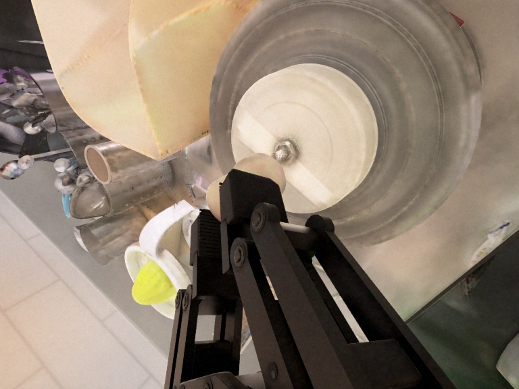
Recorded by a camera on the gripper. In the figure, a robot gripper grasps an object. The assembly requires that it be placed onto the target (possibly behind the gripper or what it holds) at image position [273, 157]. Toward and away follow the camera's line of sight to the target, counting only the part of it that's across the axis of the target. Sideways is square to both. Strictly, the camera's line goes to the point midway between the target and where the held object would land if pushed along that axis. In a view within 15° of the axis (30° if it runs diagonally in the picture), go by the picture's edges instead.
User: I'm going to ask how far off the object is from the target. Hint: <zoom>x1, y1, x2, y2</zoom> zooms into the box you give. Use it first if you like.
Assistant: <zoom>220, 110, 340, 230</zoom>
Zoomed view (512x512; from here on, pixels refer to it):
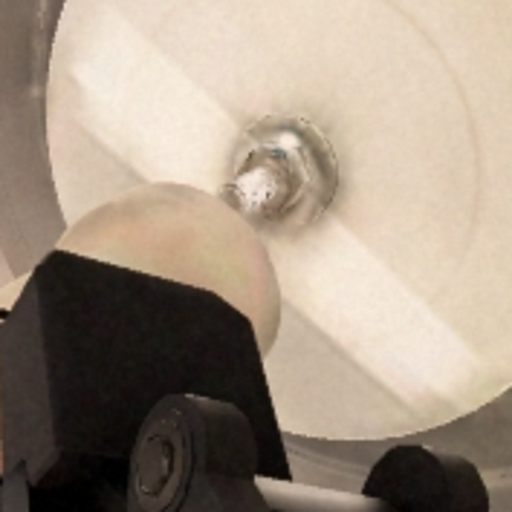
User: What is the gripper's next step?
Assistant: Shift the object 5.3 mm toward the top of the picture and 9.7 mm further from the camera. Then push it straight on.
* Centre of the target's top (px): [228, 203]
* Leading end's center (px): [182, 287]
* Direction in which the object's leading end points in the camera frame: [0.50, -0.41, 0.76]
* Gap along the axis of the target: 29.2 mm
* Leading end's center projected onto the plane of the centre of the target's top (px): [308, 205]
